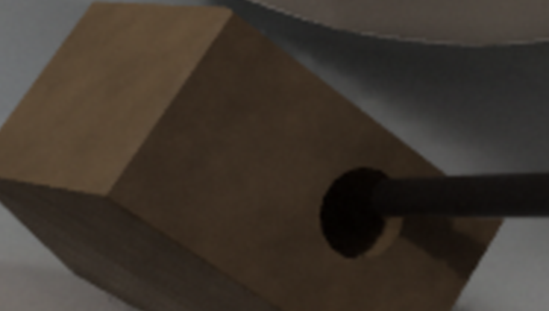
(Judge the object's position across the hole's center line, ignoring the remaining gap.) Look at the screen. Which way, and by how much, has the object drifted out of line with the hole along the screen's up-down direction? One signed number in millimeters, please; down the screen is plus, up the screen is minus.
-2.1 mm
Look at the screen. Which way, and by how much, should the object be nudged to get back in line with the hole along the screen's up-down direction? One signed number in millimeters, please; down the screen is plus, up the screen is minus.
+2.1 mm
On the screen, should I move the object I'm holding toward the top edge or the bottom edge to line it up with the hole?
bottom
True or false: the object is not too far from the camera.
False
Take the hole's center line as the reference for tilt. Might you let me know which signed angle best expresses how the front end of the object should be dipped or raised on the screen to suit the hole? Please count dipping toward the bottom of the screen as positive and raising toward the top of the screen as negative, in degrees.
-5°
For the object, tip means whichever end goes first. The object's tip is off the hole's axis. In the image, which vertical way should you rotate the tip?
Up
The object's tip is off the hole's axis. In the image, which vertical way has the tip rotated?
Down
